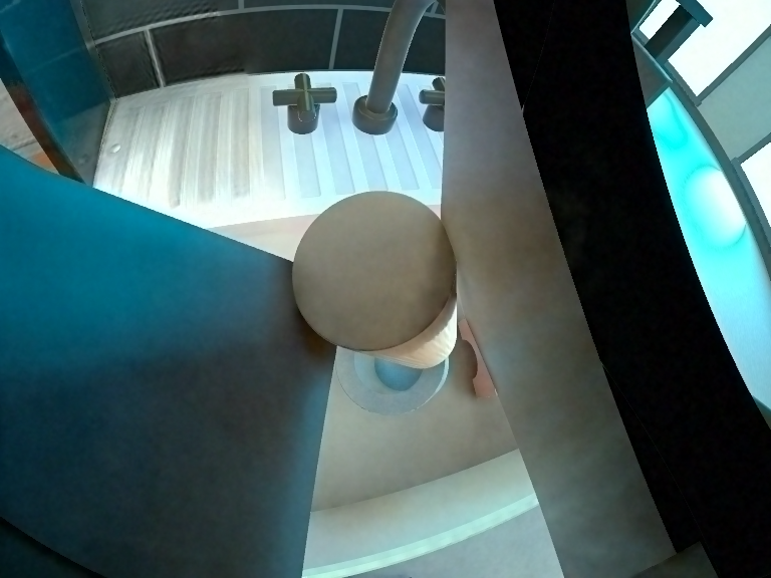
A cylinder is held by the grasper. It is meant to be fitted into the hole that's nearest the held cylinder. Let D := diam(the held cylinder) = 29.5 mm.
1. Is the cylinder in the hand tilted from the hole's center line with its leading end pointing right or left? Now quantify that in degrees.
0 degrees

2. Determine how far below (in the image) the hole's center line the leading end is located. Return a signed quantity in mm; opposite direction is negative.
-10.5

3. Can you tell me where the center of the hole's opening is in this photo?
(388, 359)

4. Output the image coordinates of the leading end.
(421, 333)

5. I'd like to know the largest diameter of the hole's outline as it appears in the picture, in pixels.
71 px

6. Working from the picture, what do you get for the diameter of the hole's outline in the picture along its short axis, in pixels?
70 px

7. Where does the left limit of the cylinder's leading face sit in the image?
(386, 334)

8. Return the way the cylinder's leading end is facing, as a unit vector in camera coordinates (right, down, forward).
[0.20, 0.25, 0.95]

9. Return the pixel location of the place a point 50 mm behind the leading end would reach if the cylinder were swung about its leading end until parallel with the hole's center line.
(404, 312)

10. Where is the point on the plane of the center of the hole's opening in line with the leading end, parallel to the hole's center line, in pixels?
(421, 333)
